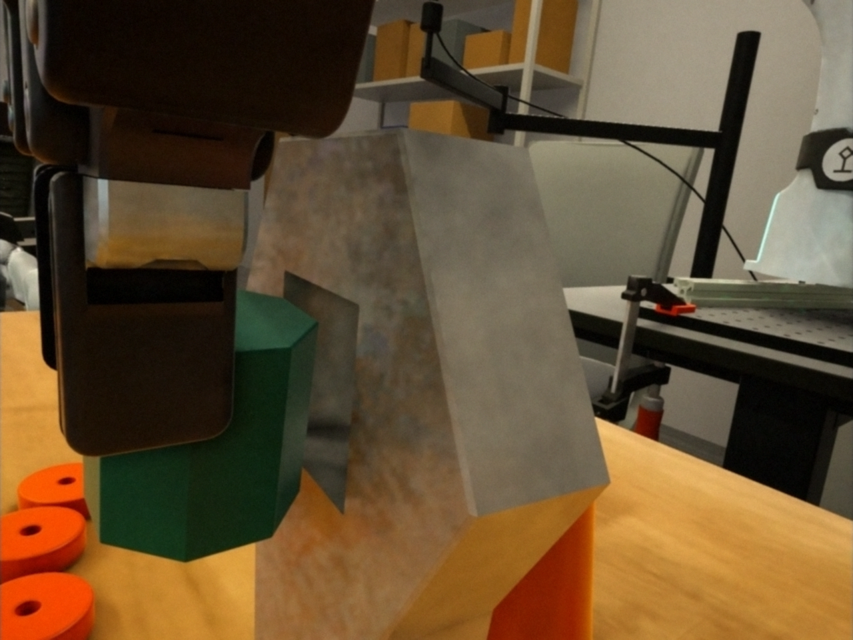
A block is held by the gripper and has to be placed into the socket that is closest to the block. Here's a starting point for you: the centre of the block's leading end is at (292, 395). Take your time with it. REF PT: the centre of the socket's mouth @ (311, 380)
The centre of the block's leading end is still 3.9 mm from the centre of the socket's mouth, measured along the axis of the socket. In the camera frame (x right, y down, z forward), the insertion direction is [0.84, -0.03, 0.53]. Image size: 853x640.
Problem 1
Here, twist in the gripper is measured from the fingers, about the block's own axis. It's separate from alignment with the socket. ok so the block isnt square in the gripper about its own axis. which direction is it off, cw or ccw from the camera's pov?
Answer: cw

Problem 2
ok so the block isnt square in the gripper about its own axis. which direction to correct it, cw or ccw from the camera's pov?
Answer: ccw

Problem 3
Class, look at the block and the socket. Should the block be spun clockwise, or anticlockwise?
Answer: anticlockwise

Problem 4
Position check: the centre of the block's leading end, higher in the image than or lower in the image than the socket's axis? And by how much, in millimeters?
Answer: Lower, 3 mm

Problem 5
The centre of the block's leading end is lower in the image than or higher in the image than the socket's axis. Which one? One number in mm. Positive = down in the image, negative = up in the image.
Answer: 3

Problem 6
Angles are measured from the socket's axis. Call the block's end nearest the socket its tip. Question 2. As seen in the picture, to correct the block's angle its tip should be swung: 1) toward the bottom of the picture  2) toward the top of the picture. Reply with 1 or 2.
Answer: 1

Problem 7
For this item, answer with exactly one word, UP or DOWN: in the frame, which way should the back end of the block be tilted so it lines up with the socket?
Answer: UP

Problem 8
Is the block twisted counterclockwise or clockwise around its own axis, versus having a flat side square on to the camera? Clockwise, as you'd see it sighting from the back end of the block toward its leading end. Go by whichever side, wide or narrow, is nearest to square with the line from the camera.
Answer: Clockwise

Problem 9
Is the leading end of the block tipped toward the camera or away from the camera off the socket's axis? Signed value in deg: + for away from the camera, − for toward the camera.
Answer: 6

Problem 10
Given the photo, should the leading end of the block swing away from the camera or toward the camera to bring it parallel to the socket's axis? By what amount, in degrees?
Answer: Toward, 6°
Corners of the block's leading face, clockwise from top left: (281, 295), (323, 323), (302, 496), (266, 453)
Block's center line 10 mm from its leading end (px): (246, 402)
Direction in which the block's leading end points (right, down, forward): [0.78, -0.06, 0.63]
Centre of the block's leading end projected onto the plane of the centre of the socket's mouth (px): (309, 393)
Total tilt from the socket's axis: 7°
